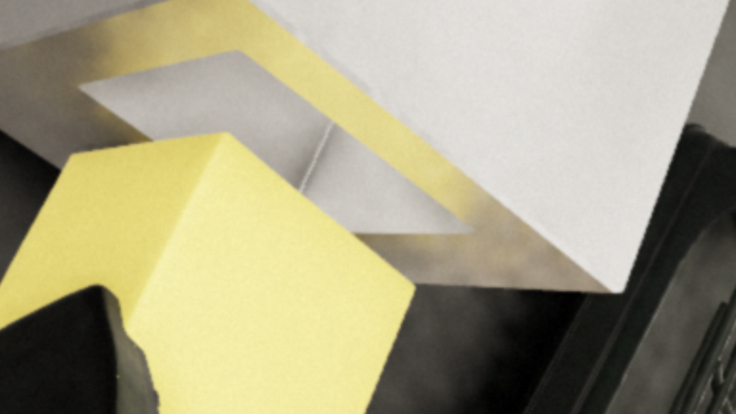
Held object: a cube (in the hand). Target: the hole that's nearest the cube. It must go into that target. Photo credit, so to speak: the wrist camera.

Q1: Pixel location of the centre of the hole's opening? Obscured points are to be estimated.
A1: (266,155)

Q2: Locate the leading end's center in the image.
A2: (239,215)

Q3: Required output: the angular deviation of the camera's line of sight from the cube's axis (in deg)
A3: 69.6 deg

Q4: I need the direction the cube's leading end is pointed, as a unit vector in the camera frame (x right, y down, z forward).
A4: [0.41, -0.84, 0.36]

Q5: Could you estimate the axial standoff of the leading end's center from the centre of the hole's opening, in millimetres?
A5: 4 mm

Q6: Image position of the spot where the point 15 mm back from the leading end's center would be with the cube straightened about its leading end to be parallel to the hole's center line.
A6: (190,320)

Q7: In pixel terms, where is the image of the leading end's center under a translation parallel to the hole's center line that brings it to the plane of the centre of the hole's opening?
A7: (253,188)

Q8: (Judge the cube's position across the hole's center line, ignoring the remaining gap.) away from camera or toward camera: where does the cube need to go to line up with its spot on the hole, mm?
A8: toward camera, 14 mm

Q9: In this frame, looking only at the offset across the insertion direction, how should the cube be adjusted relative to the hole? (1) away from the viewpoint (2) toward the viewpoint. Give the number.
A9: 2

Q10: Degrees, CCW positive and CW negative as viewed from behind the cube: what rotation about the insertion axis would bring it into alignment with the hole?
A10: 2.7°

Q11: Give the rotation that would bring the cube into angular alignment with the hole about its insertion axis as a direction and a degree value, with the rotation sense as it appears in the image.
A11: anticlockwise 2.7 deg

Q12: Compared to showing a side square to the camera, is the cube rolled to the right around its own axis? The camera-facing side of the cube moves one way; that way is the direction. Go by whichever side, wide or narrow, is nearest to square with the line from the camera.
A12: Yes

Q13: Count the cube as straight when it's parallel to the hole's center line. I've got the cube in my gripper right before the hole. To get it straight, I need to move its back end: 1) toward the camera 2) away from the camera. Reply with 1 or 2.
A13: 2

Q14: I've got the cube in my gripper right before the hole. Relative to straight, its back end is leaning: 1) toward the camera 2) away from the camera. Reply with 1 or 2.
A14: 1
